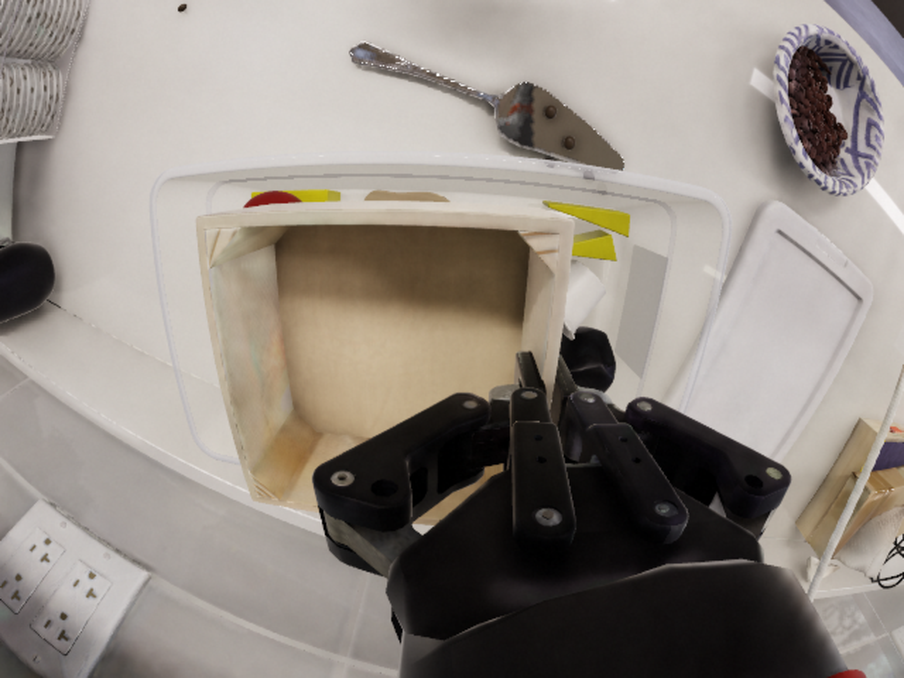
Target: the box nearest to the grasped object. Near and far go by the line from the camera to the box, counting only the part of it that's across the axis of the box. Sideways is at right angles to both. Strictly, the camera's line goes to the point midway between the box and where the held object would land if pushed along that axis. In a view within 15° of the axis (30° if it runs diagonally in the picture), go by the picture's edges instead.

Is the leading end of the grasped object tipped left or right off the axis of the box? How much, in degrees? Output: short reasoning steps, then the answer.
Leading end at (399, 334)
50 mm back along its center line: (378, 381)
If it were straight, that would be at (376, 381)
The difference has a component of 2.4 px right
At about 2.53 px/mm, that's 2.4 / 2.53 = 0.9 mm
Its back end leans asin(0.9 / 50) = 1° that way, so its leading end points left
So: 1 deg left

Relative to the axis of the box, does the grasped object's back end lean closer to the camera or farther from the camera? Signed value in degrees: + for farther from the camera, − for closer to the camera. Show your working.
Leading end at (399, 334)
50 mm back along its center line: (378, 381)
If it were straight, that would be at (376, 381)
The difference has a component of 1.4 px closer to the camera
At about 2.15 px/mm, that's 1.4 / 2.15 = 0.7 mm
Its back end leans asin(0.7 / 50) = 1° that way, so its leading end points farther from the camera
So: -1

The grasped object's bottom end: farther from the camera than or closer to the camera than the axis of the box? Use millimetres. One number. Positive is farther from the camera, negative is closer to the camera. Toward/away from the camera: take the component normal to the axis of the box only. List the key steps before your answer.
Leading end at (399, 334), box at (411, 351)
Gap along the axis ≈ 7.1 mm
Pushed straight in, it lands at (401, 329)
Its miss has a component of 16.3 px closer to the camera
Scale that way ≈ 1.73 px/mm
Offset = 16.3 / 1.73 = 9.4 mm
So: -9.4

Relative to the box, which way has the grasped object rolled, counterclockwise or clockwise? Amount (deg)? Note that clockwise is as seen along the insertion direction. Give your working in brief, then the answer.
Across its leading end, its midline runs from (279, 328) to (529, 341)
Matched to the box, that would run from (279, 326) to (529, 343)
So it's rolled about 1° counterclockwise
So: 1 deg counterclockwise

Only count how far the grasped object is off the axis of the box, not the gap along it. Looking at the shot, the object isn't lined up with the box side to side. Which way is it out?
Left

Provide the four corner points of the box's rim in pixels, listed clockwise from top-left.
(154, 180), (727, 205), (646, 495), (201, 450)

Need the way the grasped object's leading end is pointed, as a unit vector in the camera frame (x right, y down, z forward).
[0.04, -0.38, 0.92]

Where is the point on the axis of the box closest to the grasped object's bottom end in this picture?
(409, 357)
